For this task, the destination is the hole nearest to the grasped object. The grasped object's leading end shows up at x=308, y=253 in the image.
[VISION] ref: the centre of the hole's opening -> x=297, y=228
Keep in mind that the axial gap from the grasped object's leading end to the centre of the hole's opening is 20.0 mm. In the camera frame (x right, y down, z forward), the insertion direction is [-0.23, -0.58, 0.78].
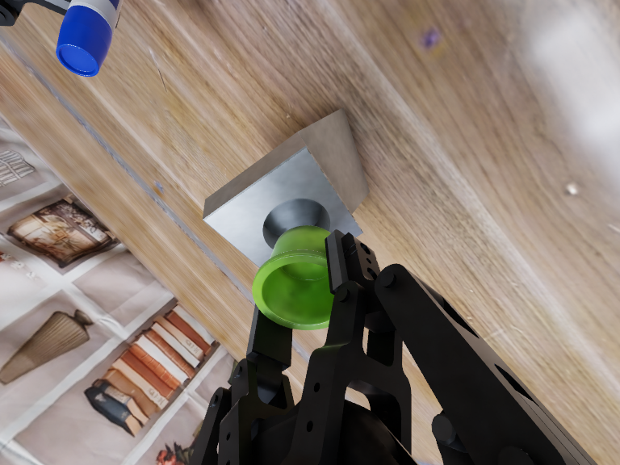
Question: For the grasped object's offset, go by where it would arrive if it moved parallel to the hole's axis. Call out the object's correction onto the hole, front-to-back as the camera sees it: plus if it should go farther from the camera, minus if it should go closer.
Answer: -5 mm
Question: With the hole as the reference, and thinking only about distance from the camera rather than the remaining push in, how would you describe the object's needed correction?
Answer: Closer to the camera
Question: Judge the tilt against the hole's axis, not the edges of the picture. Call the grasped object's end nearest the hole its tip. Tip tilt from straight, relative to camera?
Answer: 8° away from the camera.
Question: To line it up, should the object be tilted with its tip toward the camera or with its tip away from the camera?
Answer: Tilt it 8° with its tip toward the camera.
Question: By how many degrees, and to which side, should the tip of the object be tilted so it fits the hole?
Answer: 14° to the left
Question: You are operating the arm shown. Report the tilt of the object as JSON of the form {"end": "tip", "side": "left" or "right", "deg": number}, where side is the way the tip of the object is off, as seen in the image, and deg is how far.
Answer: {"end": "tip", "side": "right", "deg": 14}
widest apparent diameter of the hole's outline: 69 px
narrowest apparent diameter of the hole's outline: 55 px
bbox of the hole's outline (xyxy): [262, 198, 330, 254]
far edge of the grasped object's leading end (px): x=315, y=278
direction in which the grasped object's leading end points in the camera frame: [0.05, -0.54, 0.84]
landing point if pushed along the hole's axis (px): x=301, y=233
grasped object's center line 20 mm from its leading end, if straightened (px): x=316, y=277
